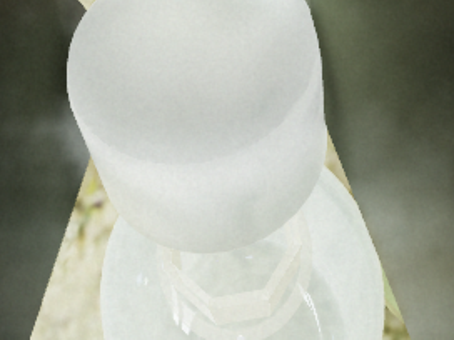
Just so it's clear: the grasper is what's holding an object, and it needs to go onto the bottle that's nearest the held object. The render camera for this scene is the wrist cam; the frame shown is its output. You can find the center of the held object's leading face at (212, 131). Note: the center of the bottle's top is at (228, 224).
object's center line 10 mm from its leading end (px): (201, 86)
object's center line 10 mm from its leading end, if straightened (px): (205, 100)
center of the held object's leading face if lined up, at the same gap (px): (213, 155)
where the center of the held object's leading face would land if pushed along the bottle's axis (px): (227, 204)
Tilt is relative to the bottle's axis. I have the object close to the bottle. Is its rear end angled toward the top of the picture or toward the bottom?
Top
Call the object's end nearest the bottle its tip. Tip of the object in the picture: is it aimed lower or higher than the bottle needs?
lower
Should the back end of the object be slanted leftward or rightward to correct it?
It should be slanted rightward.
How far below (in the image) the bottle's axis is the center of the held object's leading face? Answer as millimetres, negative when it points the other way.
-3
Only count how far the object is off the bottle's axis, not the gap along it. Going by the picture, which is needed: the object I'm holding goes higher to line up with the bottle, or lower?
lower
